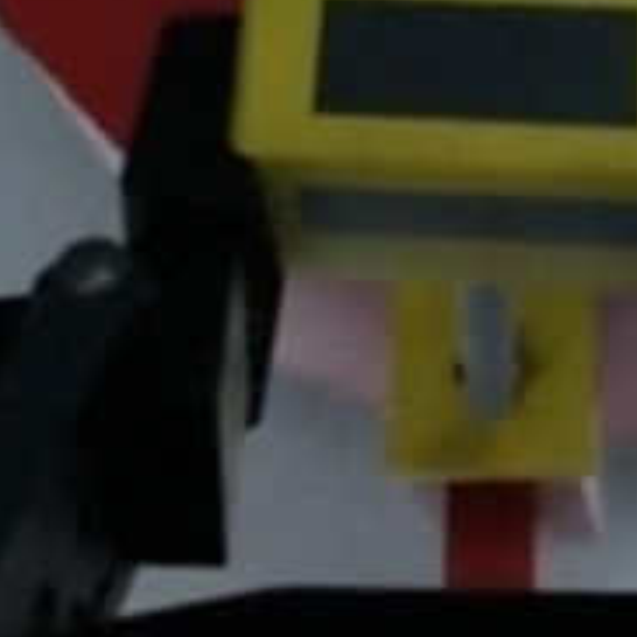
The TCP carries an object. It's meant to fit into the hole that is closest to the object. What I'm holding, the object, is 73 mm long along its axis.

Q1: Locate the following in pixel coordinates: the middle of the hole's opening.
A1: (491, 366)

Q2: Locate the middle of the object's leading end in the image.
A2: (490, 418)

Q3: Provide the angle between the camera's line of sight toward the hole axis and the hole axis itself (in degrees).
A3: 14°

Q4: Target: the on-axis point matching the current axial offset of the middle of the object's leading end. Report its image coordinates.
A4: (489, 361)

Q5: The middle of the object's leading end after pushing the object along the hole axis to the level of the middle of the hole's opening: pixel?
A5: (492, 423)

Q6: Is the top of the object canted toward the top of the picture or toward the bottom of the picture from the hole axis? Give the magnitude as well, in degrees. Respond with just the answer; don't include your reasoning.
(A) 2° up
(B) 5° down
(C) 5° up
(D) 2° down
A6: C

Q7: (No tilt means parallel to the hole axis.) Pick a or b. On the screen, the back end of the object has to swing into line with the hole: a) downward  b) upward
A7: a

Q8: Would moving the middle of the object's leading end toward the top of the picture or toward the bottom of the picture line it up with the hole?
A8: up

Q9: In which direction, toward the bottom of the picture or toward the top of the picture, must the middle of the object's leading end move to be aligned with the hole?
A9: up

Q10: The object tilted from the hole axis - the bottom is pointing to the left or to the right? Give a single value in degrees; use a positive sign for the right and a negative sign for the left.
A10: -5

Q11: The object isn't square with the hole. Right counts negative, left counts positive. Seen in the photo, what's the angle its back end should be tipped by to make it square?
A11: 5°

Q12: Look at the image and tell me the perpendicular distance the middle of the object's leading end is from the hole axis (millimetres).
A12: 4.8 mm

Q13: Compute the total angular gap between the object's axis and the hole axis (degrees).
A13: 7°
